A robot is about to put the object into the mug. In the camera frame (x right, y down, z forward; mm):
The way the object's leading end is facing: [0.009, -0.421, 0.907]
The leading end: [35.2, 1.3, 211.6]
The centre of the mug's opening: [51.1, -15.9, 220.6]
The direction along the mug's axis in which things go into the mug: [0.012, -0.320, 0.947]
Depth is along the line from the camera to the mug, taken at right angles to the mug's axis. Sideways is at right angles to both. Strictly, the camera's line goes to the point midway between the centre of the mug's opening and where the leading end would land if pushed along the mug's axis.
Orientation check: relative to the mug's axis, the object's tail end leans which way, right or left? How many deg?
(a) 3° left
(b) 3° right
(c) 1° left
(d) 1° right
a

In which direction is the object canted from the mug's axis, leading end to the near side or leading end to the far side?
Near side

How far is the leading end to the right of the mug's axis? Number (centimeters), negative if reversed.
-2.06

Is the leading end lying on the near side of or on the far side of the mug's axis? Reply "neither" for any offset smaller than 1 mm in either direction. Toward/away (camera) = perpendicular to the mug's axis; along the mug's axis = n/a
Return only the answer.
Far side
